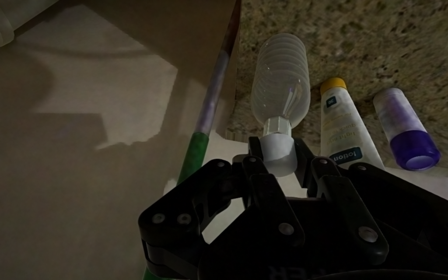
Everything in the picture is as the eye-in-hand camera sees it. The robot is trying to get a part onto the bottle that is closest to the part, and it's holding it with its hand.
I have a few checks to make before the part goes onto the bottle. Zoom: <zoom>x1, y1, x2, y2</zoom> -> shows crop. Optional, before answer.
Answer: <zoom>240, 100, 350, 210</zoom>
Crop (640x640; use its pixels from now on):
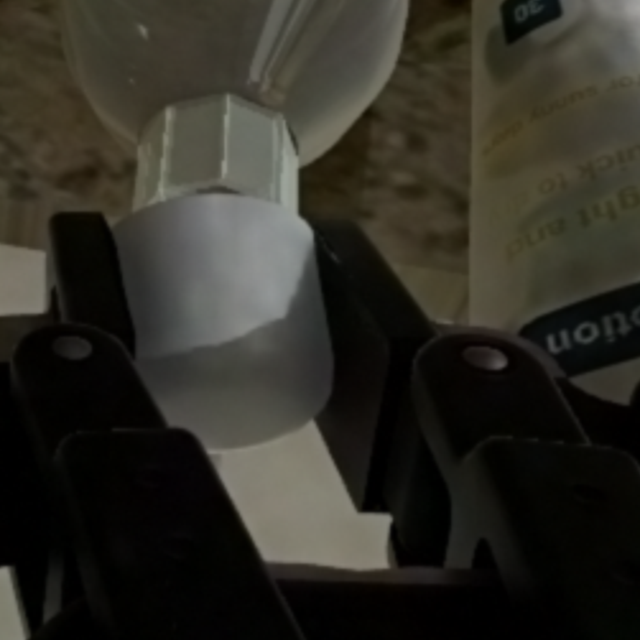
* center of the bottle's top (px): (212, 236)
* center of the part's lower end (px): (202, 257)
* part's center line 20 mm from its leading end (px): (218, 393)
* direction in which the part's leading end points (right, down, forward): [0.04, -0.82, 0.58]
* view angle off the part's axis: 56°
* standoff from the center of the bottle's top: 14 mm
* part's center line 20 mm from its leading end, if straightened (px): (194, 378)
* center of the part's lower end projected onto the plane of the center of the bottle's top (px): (207, 184)

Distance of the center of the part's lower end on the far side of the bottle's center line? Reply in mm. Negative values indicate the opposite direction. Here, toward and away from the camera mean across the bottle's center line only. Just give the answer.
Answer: -10

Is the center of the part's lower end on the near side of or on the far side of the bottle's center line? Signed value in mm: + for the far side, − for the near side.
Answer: -10

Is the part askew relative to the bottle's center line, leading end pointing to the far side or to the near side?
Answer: near side

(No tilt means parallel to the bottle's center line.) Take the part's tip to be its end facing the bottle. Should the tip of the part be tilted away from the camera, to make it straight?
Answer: Yes

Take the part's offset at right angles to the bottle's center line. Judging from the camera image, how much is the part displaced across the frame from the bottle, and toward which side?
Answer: 1 mm toward the left

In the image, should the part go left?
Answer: No

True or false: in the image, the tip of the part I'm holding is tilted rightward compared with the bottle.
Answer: False
